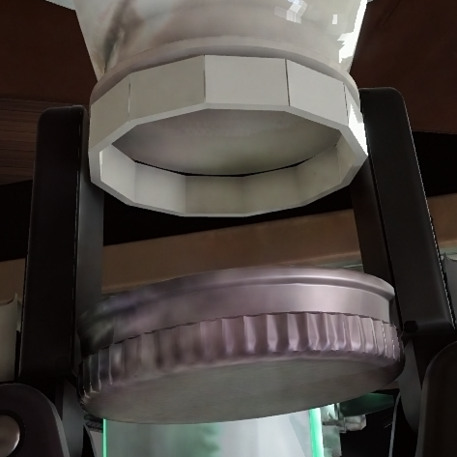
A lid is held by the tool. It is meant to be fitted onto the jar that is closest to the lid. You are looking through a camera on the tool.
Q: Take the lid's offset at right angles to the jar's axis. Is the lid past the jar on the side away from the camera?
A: Yes

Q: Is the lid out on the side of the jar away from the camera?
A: Yes

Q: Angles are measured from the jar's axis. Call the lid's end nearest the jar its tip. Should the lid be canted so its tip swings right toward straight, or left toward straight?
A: Right

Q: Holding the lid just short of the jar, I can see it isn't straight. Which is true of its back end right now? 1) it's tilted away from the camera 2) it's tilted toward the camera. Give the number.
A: 2

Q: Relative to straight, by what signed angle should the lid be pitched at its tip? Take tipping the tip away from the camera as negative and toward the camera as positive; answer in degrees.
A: +2°
